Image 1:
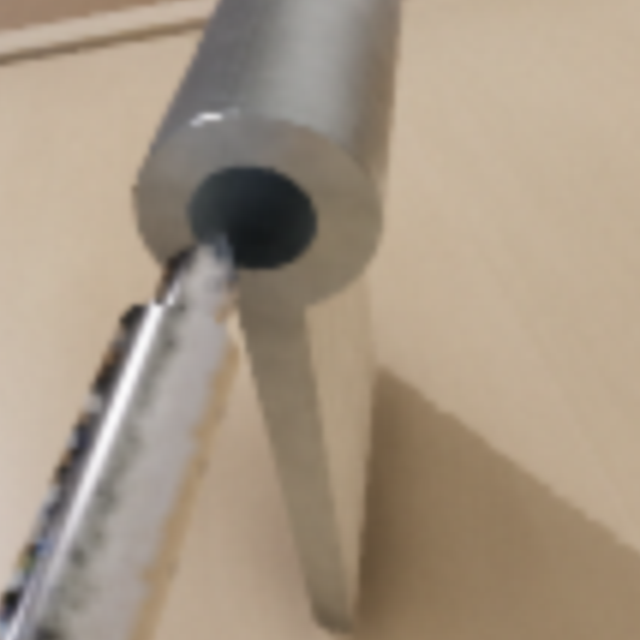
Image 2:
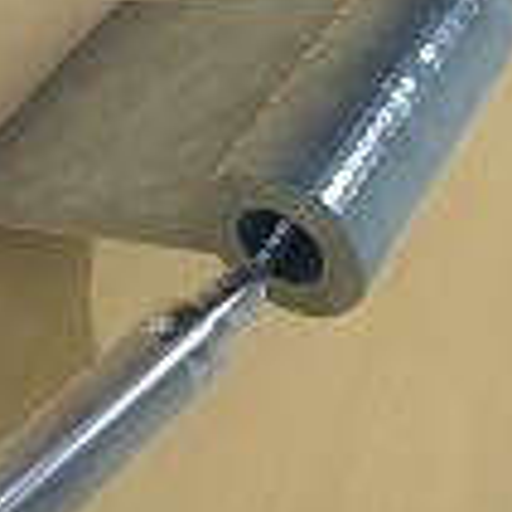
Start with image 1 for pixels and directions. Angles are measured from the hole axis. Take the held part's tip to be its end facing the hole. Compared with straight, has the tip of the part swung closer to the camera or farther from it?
closer

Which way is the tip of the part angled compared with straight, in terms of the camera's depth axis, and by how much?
Toward the camera, 10°

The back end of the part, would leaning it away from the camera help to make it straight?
No

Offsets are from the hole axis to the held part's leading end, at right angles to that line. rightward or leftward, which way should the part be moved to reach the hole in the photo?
rightward

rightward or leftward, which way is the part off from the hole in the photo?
leftward

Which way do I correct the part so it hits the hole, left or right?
right

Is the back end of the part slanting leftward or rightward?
It slants leftward.

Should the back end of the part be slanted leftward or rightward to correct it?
It should be slanted rightward.

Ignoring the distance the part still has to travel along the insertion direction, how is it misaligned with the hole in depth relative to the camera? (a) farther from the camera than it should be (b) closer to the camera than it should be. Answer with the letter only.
b

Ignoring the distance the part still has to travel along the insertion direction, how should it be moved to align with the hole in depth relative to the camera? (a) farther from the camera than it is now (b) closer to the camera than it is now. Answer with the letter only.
a
